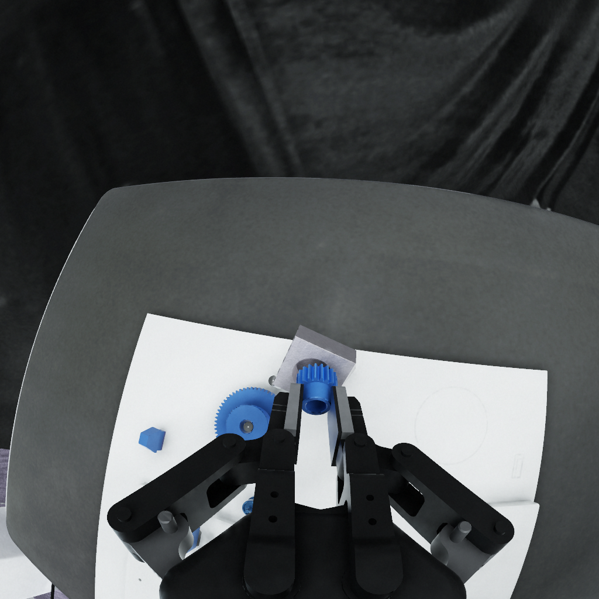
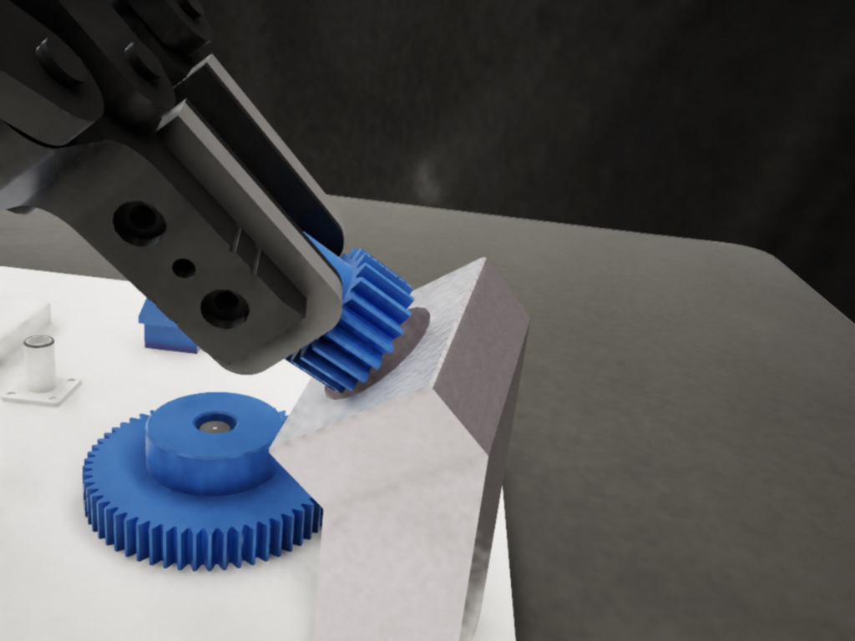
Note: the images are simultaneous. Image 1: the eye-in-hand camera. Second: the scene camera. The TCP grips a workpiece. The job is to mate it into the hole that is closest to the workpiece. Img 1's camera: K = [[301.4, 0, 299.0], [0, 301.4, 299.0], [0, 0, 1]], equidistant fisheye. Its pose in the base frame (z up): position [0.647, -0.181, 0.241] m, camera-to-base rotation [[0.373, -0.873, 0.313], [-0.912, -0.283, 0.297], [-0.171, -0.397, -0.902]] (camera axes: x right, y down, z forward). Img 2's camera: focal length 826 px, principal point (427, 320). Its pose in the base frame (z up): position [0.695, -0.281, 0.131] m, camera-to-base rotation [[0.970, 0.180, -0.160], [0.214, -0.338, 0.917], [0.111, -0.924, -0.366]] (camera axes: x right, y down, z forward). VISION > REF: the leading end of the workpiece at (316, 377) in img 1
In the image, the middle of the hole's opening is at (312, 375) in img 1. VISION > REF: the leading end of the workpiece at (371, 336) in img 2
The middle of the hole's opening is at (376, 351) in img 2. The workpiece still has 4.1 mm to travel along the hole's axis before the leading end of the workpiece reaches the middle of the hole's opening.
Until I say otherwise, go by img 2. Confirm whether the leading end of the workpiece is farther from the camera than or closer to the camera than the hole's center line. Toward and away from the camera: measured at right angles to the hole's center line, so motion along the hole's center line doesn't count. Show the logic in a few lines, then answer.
Img 2: leading end at (371, 336), hole at (376, 351)
Img 1: leading end at (316, 377), hole at (312, 375)
Let g be the gap along the axis, d the offset away from img 2's camera, and s the offset to the right in img 2
s ≈ 1.0 mm
In img 2 it looks 2.6 mm out along the axis: 0.94 g + 0.35 d = 2.6
In img 1 it looks 2.7 mm across the axis (right is positive): -0.88 d - 0.47 s = 2.7
Solving: g = 4.1 mm, d = -3.6 mm
Answer: closer
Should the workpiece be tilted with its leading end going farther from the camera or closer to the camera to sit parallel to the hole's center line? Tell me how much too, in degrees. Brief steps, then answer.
Leading end at (371, 336)
10 mm back along its center line: (324, 304)
If it were straight, that would be at (334, 293)
The difference has a component of 0.9 px closer to the camera
At about 1.59 px/mm, that's 0.9 / 1.59 = 0.6 mm
Its tail end leans asin(0.6 / 10) = 3° that way, so its leading end points farther from the camera
Answer: 3 degrees closer
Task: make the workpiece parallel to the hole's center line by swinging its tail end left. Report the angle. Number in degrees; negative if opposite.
-15
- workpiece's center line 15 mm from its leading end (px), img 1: (316, 398)
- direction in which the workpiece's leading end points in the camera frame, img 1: [0.05, -0.53, 0.84]
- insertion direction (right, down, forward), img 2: [0.58, 0.73, 0.35]
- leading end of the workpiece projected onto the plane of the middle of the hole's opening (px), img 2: (385, 353)
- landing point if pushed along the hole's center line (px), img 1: (317, 373)
